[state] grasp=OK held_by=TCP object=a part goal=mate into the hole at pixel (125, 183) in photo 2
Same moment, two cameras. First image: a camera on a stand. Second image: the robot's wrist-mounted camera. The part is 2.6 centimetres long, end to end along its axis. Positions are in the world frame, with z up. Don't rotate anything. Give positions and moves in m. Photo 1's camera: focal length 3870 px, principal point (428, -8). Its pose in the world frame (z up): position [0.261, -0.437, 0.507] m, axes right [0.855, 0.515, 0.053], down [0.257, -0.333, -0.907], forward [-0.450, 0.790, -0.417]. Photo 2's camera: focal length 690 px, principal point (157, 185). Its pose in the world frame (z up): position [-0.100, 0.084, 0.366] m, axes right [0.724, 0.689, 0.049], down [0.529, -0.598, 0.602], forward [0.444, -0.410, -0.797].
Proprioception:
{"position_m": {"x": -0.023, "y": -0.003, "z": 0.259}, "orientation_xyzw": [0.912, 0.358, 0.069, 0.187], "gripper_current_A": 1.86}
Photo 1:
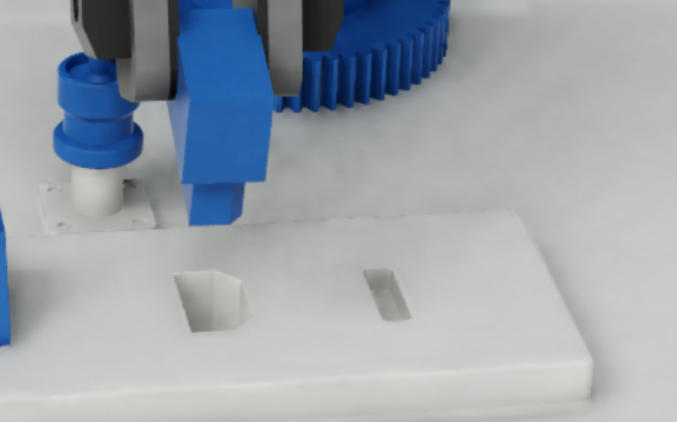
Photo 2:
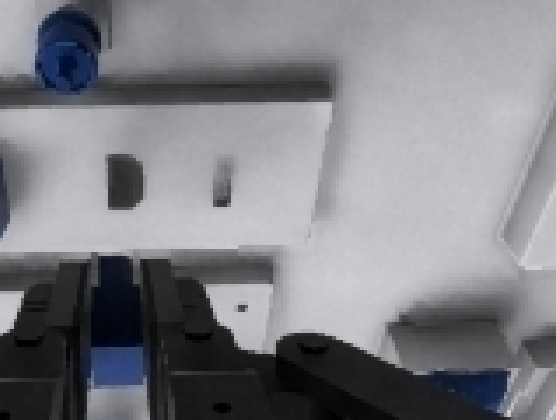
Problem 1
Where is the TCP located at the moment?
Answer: {"x": -0.023, "y": -0.003, "z": 0.259}
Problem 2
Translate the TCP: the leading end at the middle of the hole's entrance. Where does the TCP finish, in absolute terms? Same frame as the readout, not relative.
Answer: {"x": -0.027, "y": 0.006, "z": 0.234}
